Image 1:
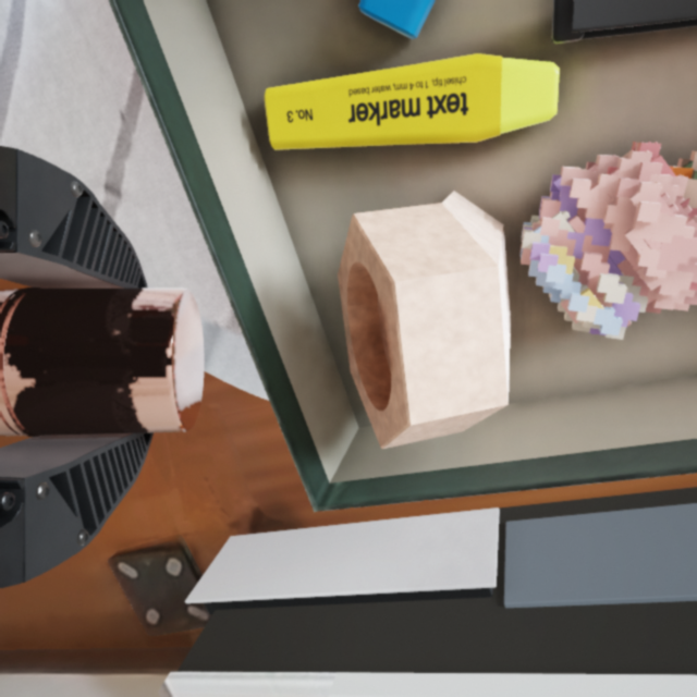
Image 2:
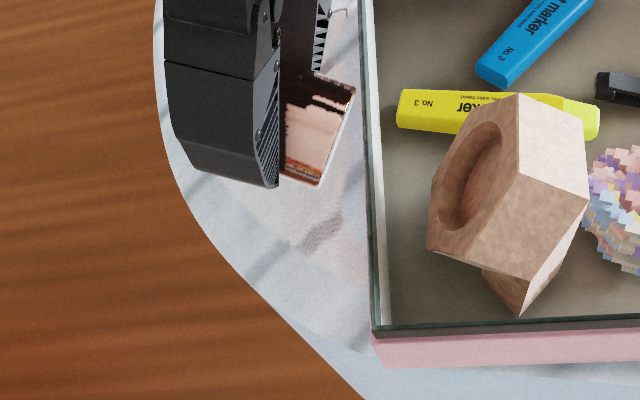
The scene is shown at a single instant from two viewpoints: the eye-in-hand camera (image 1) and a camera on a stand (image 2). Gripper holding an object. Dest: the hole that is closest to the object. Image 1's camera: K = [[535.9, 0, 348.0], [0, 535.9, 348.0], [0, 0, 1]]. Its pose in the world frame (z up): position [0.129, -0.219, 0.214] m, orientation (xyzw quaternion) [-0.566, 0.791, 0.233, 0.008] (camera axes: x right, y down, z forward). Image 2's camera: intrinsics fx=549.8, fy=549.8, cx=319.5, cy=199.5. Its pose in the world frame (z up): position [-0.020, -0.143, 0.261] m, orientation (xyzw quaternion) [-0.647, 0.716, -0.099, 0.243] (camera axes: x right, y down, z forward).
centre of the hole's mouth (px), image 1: [366, 337]
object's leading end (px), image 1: [191, 359]
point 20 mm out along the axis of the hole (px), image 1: [302, 348]
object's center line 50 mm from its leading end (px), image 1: [17, 362]
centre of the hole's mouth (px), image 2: [467, 176]
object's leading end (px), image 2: [337, 139]
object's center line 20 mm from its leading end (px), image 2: [290, 121]
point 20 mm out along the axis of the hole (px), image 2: [422, 158]
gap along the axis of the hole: 52.7 mm
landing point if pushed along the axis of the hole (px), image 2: [456, 184]
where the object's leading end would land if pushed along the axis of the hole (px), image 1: [359, 331]
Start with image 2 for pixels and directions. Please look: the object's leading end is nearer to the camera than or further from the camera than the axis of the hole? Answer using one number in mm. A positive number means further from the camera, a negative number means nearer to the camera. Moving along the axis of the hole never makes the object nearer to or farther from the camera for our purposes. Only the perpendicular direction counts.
6.6
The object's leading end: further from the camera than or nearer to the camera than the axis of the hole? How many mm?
further, 6.6 mm
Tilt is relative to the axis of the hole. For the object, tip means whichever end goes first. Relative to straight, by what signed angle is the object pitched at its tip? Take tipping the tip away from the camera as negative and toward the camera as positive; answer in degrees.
+12°
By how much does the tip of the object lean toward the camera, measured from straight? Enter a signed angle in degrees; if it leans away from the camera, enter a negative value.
12°
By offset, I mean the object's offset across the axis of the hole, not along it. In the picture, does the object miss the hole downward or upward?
It misses downward in the picture.
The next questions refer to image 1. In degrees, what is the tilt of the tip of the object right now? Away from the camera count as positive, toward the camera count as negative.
-8°
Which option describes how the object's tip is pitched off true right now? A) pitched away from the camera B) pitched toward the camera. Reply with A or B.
B
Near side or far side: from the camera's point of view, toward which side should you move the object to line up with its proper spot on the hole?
Near side
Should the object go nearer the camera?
Yes
